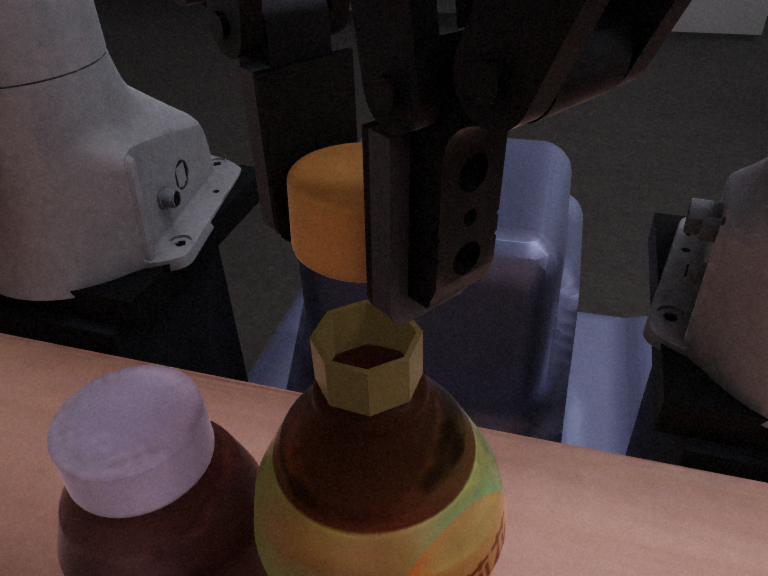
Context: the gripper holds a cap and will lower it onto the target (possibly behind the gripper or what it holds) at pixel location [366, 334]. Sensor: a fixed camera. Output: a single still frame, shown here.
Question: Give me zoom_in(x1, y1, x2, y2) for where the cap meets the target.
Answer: zoom_in(180, 170, 480, 470)
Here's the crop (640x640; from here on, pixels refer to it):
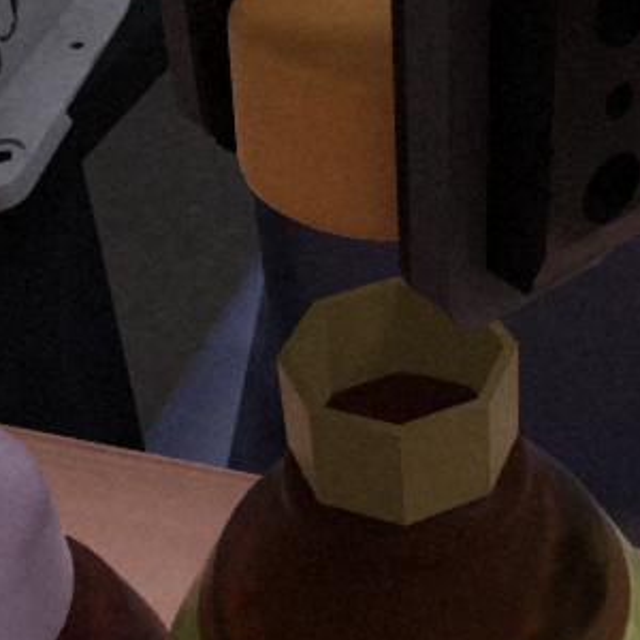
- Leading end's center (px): (399, 156)
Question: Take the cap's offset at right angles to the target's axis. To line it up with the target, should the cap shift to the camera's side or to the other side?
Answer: the camera's side
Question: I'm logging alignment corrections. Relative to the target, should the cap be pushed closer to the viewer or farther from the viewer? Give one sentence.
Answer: It should be pushed closer to the viewer.
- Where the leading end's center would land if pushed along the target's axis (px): (409, 340)
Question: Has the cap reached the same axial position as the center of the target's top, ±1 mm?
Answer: No
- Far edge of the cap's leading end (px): (393, 81)
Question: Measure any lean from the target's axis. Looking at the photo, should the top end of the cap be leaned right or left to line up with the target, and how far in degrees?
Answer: Left, 2°
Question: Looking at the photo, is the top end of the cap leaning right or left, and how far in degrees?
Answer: Right, 2°
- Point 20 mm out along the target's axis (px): (387, 195)
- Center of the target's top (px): (397, 350)
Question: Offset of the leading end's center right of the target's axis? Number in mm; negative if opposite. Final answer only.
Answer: 1.3
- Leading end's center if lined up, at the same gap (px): (385, 165)
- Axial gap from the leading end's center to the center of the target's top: 23.5 mm
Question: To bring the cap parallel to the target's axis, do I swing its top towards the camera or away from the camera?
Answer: Towards
